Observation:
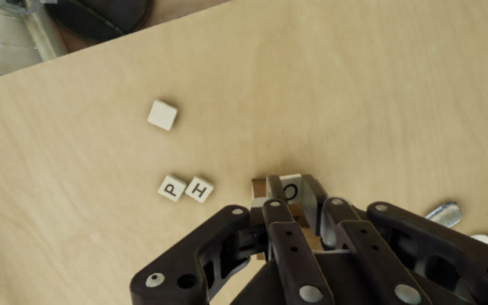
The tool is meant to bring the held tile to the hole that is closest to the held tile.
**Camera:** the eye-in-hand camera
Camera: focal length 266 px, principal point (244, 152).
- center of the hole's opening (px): (284, 218)
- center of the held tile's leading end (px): (287, 203)
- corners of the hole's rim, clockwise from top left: (267, 215), (299, 215), (301, 221), (269, 221)
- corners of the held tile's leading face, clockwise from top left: (272, 204), (298, 199), (302, 202), (275, 207)
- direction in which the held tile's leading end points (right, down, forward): [0.01, 0.95, 0.30]
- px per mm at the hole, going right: 1.6
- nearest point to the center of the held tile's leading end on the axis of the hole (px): (285, 206)
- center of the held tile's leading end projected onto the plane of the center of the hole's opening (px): (286, 215)
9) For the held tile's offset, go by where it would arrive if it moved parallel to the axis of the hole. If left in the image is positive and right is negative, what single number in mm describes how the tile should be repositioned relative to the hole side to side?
+1 mm
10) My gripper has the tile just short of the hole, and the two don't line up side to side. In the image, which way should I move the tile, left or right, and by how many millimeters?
Left, 1 mm
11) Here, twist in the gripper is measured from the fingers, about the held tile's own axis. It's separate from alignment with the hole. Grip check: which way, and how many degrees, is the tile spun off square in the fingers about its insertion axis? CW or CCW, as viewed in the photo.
CCW 17°
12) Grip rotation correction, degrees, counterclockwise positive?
-17°
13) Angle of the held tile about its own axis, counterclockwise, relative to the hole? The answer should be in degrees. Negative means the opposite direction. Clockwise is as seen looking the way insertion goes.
+18
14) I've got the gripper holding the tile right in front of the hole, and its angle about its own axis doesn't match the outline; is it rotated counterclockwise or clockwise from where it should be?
It's rotated 18° counterclockwise from where it should be.
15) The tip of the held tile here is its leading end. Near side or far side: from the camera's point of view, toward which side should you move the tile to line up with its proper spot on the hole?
Near side
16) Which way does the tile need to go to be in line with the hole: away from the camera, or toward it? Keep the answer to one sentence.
It needs to go toward the camera.
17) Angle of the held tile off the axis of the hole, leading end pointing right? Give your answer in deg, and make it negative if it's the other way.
+1
